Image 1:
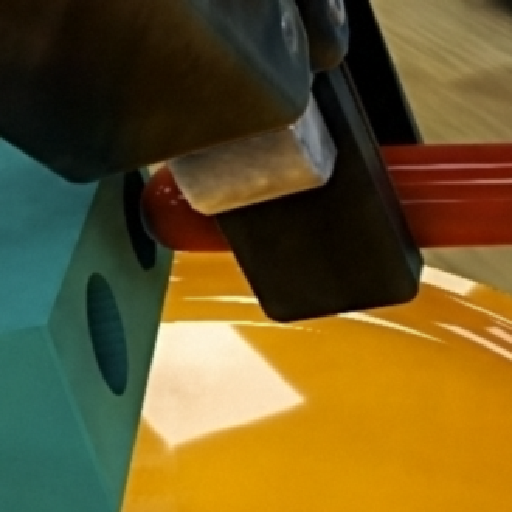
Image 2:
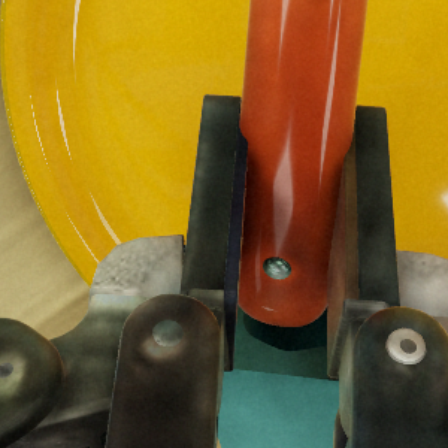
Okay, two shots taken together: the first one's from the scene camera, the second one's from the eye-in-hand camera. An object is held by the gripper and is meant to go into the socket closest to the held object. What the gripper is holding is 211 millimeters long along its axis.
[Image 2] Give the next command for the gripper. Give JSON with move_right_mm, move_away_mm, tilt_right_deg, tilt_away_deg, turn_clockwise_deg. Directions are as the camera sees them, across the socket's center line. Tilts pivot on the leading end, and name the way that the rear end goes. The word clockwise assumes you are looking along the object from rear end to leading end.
{"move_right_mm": 3.0, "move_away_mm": -0.3, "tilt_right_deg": -11, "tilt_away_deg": -5, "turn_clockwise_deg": 0}
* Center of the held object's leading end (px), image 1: (143, 204)
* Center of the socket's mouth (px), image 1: (140, 217)
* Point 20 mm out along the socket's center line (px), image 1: (274, 185)
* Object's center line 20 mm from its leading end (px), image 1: (277, 199)
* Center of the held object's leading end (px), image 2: (279, 315)
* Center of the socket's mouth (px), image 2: (296, 314)
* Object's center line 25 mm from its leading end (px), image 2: (288, 203)
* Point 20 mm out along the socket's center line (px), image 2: (282, 237)
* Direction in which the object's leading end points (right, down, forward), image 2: [-0.05, 0.77, 0.63]
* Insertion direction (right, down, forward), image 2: [0.13, 0.69, 0.71]
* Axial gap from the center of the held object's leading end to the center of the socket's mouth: 0 mm
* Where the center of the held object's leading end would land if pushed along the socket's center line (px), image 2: (279, 316)
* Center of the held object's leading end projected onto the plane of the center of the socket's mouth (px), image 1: (141, 204)
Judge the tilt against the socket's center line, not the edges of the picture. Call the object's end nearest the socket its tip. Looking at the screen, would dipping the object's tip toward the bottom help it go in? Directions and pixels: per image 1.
Yes
